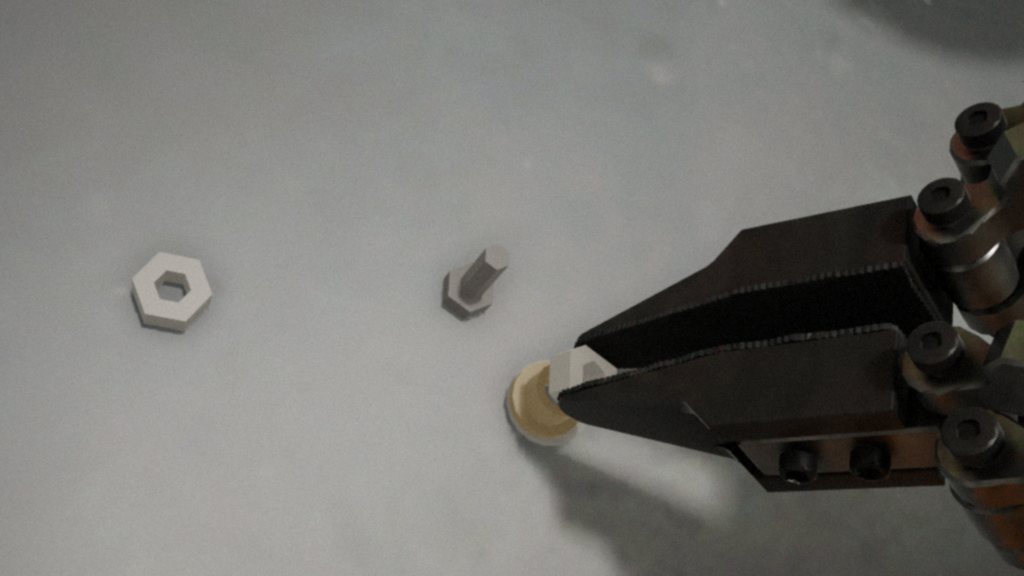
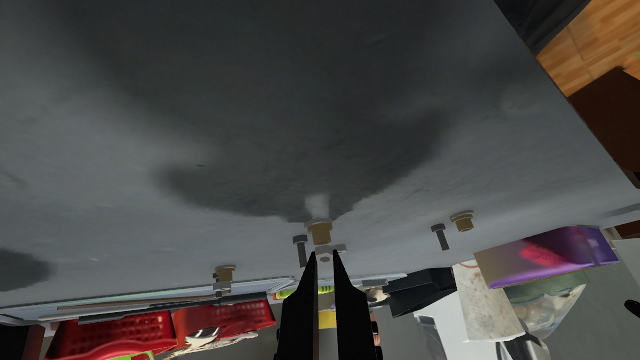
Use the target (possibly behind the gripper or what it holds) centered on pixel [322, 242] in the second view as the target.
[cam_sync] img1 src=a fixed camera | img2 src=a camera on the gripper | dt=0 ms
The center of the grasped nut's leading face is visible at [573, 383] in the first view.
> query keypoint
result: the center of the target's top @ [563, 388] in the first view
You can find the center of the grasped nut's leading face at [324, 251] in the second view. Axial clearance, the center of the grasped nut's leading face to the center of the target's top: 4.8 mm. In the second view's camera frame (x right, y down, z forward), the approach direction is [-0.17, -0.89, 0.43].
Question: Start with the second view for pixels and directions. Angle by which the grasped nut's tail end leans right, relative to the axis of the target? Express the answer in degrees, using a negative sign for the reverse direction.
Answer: -7

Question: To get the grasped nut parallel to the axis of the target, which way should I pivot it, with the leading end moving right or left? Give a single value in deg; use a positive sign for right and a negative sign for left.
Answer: -7

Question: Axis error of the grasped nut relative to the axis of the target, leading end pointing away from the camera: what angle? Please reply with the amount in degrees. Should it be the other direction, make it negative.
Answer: 21

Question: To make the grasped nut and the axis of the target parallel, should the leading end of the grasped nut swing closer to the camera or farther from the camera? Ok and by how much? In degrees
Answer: 21° closer
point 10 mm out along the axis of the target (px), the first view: [585, 372]
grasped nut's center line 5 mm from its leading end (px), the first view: [593, 377]
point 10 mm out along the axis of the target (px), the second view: [325, 261]
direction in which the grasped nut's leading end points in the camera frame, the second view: [-0.03, -0.69, 0.72]
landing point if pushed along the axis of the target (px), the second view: [323, 242]
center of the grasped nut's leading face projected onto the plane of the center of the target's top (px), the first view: [562, 390]
